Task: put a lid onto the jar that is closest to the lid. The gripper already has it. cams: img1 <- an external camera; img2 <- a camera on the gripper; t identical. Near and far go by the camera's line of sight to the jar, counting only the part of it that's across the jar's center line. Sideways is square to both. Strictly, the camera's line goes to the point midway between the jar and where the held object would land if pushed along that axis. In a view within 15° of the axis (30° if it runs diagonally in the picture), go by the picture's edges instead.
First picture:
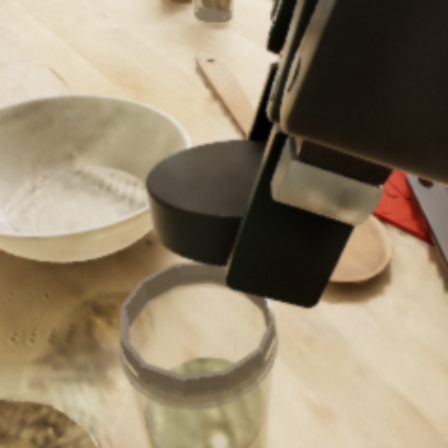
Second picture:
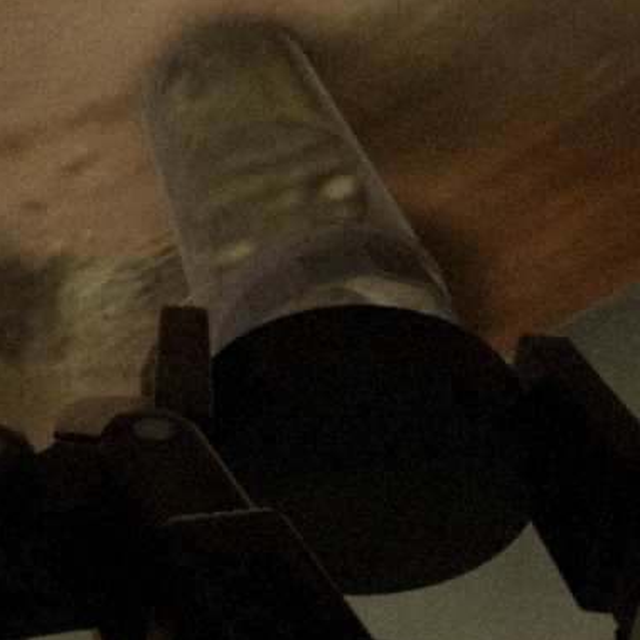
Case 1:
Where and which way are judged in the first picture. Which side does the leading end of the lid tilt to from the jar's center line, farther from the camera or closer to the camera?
Closer
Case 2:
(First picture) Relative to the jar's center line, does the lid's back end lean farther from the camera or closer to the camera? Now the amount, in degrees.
Farther, 13 degrees
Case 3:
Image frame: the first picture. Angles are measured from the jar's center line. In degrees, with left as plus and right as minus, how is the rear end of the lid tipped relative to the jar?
+3°
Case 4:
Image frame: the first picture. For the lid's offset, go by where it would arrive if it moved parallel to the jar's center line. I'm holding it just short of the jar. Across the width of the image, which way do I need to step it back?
To the left.
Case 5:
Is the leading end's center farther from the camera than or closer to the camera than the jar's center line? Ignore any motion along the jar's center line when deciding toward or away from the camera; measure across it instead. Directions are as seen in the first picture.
Farther
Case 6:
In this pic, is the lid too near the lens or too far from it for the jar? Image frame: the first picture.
Too far
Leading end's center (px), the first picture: [250, 216]
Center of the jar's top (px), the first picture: [198, 313]
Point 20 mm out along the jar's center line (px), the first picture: [194, 264]
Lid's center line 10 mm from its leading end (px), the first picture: [248, 181]
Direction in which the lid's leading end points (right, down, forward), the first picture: [0.00, 0.84, 0.55]
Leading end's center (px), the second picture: [349, 427]
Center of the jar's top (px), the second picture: [345, 368]
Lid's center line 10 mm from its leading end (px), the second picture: [356, 480]
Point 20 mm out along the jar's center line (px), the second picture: [383, 450]
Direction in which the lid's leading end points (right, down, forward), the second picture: [0.09, -0.60, 0.79]
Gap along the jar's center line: 27.8 mm
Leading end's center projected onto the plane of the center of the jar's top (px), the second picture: [298, 310]
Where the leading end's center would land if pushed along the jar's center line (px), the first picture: [248, 286]
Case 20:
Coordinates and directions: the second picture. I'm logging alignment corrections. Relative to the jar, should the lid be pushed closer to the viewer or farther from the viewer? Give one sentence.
It should be pushed farther from the viewer.
